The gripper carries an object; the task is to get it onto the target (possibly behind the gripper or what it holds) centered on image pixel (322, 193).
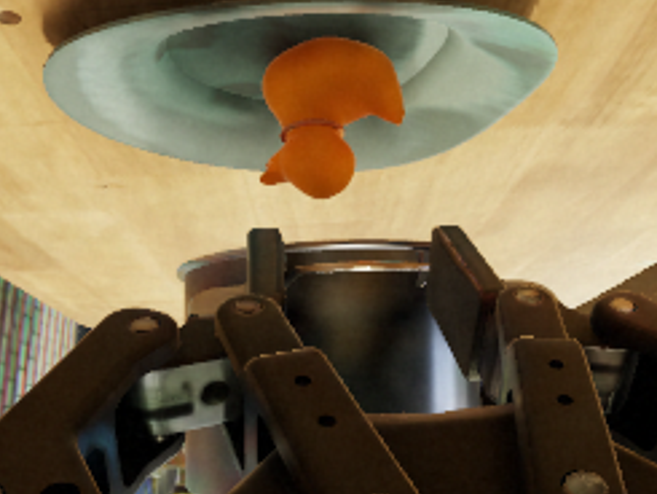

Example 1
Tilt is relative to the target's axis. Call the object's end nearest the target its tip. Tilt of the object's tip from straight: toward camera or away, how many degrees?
Toward, 4°

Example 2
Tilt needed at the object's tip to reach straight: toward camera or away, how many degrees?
Away, 4°

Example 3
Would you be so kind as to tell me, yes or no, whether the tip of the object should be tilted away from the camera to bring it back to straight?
Yes
